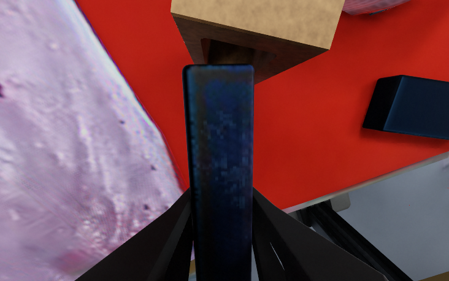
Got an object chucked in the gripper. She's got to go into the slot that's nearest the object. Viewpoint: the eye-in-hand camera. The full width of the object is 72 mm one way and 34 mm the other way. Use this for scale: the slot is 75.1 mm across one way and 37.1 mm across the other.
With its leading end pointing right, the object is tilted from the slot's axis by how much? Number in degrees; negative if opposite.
-12.2
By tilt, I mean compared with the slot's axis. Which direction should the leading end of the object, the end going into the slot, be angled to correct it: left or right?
right
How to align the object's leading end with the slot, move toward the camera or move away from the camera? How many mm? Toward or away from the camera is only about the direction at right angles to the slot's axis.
Can't tell exactly from this view: probably between 1.0 mm away and 13.0 mm away. I'd look again from closer, or from another side.
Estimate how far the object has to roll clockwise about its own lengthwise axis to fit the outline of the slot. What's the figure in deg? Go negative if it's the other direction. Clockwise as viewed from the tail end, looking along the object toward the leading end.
-0.1
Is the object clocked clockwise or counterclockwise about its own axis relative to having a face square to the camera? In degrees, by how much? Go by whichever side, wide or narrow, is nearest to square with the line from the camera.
1.8° clockwise
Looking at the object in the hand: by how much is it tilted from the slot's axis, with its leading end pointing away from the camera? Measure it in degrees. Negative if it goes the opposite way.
+1.6
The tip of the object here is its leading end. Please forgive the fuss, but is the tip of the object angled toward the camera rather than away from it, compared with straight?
No
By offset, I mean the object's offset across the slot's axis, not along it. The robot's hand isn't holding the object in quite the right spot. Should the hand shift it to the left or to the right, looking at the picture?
It should shift it to the right.
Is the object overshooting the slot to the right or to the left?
left
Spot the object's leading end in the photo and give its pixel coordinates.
(216, 77)
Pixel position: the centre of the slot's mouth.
(231, 64)
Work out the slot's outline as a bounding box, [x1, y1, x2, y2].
[199, 36, 279, 78]
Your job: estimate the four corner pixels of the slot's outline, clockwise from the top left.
(199, 36), (279, 54), (247, 78), (206, 70)
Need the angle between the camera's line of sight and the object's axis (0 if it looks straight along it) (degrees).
79.8
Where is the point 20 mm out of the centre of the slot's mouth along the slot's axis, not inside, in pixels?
(225, 95)
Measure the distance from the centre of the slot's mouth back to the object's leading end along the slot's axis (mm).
10.4
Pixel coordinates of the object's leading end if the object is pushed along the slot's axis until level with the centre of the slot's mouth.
(219, 59)
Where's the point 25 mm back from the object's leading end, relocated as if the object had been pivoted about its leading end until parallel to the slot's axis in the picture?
(209, 115)
